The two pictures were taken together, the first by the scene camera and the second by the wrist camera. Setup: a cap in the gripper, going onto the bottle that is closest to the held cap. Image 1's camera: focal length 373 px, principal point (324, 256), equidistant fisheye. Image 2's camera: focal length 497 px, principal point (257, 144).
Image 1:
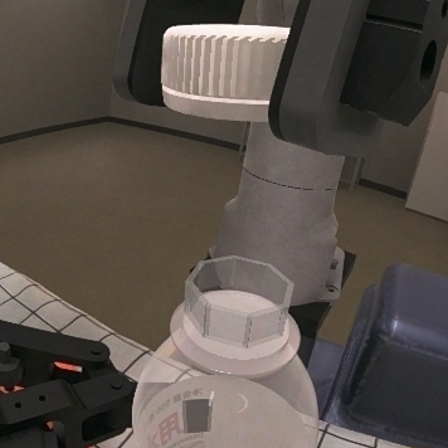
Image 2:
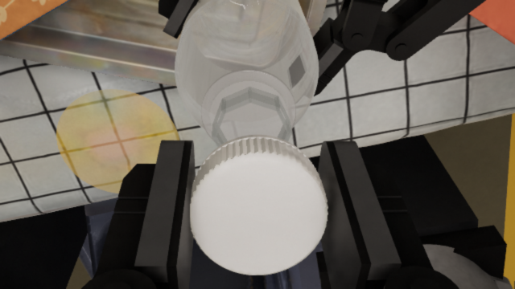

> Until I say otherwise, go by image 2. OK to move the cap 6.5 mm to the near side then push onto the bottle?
No. That move goes the wrong way. Swing the cap's back end 11° to the far side, pivoting on its leading end. Shift the cap 6.5 mm to the far side. Then slide it straight on.
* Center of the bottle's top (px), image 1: (240, 282)
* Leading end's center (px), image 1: (251, 98)
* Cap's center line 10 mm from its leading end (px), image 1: (256, 40)
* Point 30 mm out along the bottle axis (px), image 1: (263, 147)
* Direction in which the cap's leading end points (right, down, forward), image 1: [-0.14, 0.80, 0.58]
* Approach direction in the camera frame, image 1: [-0.23, 0.87, 0.44]
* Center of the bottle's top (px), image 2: (252, 134)
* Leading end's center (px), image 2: (256, 193)
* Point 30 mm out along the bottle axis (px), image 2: (255, 192)
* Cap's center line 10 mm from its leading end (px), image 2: (258, 214)
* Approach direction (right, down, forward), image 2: [-0.03, -0.51, 0.86]
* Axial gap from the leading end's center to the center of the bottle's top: 39.1 mm
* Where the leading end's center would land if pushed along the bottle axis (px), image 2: (252, 115)
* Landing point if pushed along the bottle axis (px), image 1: (221, 294)

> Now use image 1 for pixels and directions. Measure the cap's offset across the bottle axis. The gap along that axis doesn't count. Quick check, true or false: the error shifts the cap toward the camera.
True

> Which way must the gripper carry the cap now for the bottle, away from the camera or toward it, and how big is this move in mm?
Away from the camera, 5.3 mm.

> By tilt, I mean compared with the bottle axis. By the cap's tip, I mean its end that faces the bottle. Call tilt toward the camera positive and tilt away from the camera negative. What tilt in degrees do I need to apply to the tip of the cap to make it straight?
+8°

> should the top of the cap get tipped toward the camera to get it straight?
no
